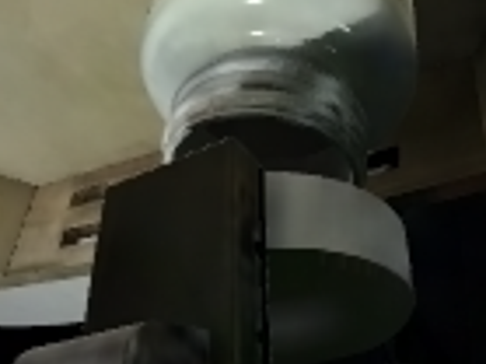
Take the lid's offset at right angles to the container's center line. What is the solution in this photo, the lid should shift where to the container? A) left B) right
A
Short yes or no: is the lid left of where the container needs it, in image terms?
No
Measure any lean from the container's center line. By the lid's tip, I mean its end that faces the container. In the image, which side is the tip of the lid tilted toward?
Left
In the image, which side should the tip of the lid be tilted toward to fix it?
Right
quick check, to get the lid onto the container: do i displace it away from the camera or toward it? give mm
away from the camera, 5 mm
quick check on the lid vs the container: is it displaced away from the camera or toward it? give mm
toward the camera, 5 mm
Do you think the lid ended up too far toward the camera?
Yes
